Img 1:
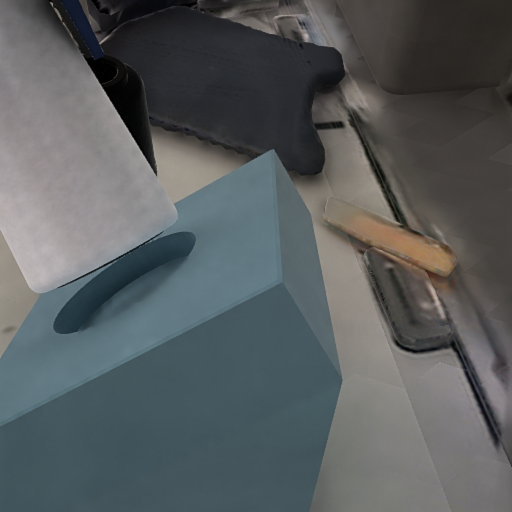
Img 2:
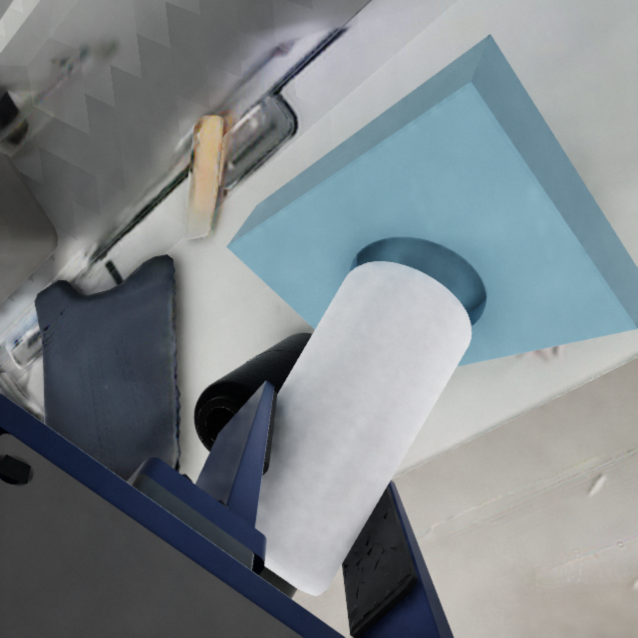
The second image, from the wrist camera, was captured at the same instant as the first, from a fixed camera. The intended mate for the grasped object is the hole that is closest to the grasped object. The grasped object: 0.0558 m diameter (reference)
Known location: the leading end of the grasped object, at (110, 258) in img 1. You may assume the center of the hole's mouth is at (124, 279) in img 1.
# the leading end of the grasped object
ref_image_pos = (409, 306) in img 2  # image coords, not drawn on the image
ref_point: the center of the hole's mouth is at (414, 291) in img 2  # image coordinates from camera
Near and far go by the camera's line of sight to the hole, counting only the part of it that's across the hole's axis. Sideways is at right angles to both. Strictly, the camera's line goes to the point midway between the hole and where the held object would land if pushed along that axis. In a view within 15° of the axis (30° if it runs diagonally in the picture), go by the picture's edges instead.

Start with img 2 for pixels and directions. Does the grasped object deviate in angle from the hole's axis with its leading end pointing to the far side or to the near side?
Near side

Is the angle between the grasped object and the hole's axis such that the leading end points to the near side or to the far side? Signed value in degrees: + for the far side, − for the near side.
-8

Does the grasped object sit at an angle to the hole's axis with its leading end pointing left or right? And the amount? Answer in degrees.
Right, 9°

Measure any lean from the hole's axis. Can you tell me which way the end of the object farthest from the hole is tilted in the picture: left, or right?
Left
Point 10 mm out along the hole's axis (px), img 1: (108, 256)
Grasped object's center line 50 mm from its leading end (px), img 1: (37, 127)
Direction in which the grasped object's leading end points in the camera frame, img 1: [0.46, 0.88, 0.15]
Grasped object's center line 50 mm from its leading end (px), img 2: (350, 406)
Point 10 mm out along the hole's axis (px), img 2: (408, 308)
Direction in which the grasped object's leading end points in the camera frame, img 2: [0.51, -0.75, 0.43]
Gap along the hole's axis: 9.1 mm
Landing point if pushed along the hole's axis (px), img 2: (414, 290)
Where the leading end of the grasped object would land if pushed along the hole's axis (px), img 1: (125, 279)
